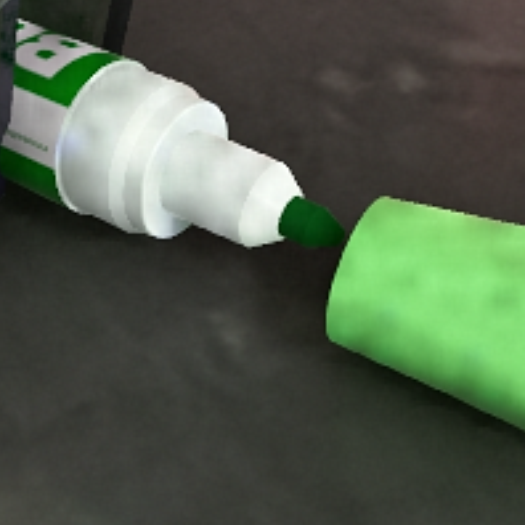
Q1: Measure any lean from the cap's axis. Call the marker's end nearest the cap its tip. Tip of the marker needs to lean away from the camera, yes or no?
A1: Yes
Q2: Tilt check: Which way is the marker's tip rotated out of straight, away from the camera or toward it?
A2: The tip is rotated 3° toward the camera.
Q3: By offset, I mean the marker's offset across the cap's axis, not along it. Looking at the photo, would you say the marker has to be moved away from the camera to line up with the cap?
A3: Yes
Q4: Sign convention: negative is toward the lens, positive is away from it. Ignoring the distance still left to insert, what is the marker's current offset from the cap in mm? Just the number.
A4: -2.5
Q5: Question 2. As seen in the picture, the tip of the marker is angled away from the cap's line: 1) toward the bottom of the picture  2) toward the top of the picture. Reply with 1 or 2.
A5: 1
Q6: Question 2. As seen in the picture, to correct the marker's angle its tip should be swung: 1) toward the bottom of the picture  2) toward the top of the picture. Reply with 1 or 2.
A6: 2
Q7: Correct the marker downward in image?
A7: Yes
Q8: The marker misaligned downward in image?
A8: No
